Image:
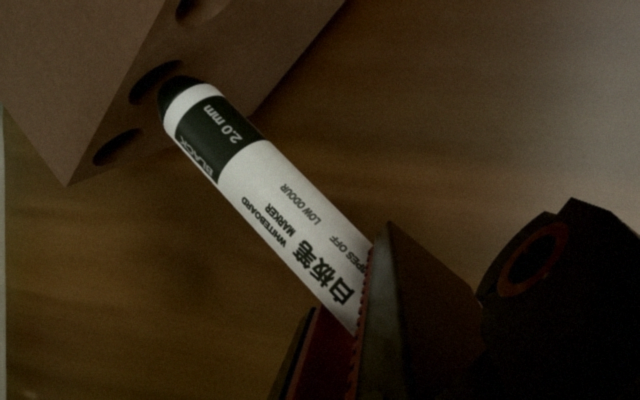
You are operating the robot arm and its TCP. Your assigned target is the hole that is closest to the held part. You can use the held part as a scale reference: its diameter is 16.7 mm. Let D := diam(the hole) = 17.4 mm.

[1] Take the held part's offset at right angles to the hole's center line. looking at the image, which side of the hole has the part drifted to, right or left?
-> right

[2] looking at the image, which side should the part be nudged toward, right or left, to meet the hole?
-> left

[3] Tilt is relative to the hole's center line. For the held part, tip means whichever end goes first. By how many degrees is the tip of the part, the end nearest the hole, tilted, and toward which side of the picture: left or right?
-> 5° to the left

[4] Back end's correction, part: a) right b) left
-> b

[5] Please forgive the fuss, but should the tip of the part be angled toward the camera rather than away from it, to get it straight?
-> Yes
